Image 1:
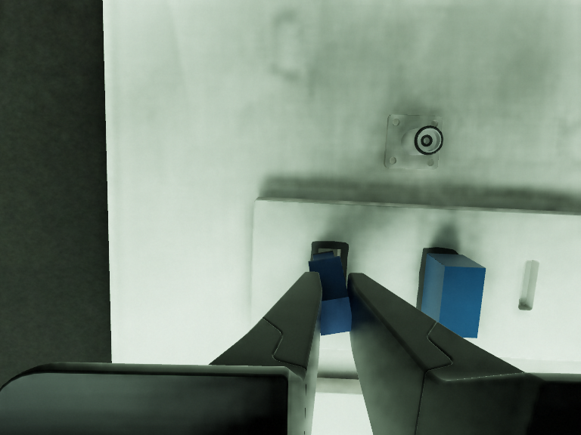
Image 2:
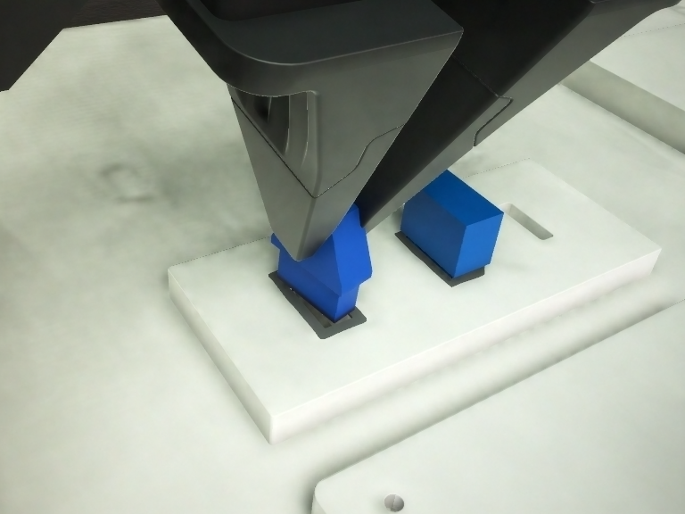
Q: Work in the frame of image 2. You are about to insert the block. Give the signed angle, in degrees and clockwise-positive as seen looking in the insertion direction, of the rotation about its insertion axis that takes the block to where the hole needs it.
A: +14°
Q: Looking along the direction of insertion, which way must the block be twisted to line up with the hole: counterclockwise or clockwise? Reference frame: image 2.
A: clockwise
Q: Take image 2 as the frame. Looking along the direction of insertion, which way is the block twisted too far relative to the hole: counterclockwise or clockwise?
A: counterclockwise
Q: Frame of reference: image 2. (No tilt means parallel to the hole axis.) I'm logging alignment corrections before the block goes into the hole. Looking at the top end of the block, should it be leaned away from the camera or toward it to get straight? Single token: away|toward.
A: away
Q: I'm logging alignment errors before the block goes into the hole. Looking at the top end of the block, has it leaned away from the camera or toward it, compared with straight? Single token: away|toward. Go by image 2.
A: toward
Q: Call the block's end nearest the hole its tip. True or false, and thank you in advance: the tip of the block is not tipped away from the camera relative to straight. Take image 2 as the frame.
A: False
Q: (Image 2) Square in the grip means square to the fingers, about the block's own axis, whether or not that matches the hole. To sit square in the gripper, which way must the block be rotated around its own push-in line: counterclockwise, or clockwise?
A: It must be rotated clockwise, by 11 degrees.
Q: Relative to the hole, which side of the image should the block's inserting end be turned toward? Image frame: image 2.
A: Right
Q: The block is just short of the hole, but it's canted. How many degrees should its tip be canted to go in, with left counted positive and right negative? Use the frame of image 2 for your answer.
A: -2°
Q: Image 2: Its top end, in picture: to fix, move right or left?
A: left
